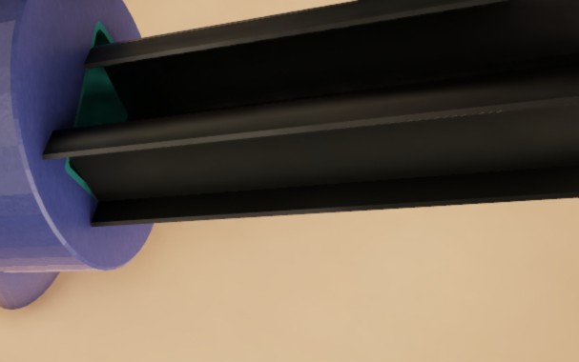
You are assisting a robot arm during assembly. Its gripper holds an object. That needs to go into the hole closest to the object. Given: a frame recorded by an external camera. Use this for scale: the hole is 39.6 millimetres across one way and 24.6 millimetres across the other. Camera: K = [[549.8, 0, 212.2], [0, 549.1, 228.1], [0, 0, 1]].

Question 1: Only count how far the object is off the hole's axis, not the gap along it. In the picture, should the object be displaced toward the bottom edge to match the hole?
No
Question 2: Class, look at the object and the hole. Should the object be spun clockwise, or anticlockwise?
anticlockwise
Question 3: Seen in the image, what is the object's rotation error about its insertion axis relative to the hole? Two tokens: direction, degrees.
clockwise 14
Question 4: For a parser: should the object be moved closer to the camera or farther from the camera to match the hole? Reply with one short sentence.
It should be moved farther from the camera.
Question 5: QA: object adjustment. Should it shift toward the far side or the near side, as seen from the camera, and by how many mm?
Far side, 9.4 mm
